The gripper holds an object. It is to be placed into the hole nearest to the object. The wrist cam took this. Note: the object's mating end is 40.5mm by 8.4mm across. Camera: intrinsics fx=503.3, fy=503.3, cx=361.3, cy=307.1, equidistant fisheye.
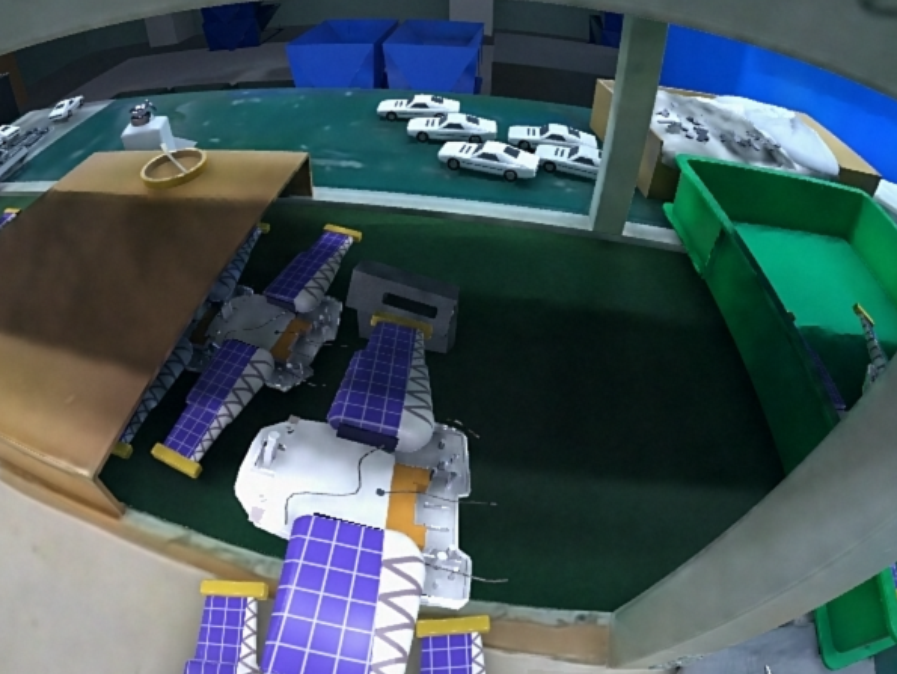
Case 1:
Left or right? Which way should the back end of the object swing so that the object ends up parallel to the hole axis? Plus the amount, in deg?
left, 7°
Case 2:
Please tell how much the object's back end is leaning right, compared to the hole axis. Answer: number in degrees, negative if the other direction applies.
7
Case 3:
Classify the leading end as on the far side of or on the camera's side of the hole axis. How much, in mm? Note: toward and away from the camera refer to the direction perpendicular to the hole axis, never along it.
camera's side, 1.6 mm
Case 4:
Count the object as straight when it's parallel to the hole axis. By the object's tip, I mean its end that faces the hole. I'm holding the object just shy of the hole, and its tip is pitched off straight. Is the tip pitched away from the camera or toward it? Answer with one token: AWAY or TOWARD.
TOWARD
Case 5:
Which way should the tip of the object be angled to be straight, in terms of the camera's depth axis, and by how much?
Away from the camera, 2°
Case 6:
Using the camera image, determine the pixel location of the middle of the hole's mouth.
(409, 305)
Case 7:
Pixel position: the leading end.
(402, 321)
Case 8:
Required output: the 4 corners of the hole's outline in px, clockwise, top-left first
(384, 291), (438, 307), (435, 319), (381, 303)
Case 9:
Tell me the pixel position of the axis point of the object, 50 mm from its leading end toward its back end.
(396, 361)
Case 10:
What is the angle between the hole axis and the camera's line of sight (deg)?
23°
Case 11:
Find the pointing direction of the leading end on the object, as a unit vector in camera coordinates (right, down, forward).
[0.14, -0.44, 0.89]
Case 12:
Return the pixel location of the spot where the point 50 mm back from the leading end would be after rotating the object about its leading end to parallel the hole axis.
(387, 354)
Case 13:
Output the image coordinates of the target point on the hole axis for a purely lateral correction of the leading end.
(401, 323)
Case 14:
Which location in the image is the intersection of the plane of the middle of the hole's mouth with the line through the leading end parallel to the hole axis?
(410, 303)
